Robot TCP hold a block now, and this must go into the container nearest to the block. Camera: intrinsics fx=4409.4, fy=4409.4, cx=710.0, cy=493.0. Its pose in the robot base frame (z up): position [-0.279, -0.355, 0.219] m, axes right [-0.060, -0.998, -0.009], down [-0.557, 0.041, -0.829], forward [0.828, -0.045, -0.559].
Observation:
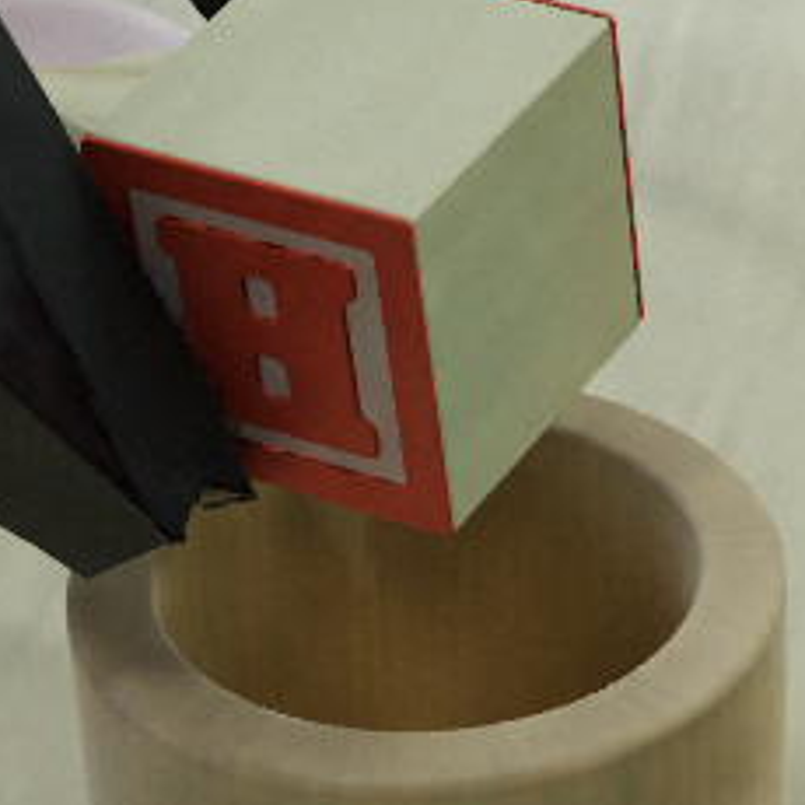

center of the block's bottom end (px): (393,382)
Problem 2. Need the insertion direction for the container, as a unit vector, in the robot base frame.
[0.00, 0.00, -1.00]
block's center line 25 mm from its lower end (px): (355,118)
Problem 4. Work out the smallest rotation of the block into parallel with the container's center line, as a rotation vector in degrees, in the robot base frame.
[4, 4, 0]
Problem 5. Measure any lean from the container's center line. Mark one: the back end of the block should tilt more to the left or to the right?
right
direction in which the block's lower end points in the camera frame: [0.07, 0.78, 0.62]
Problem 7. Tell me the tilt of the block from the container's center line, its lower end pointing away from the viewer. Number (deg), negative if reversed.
4
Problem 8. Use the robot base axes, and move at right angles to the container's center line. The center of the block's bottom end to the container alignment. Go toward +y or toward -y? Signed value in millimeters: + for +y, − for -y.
-1.9
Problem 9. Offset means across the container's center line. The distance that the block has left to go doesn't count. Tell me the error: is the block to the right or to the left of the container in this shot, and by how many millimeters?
To the left, 1.9 millimeters
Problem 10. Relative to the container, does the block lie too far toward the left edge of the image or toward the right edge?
It lies too far toward the left edge.
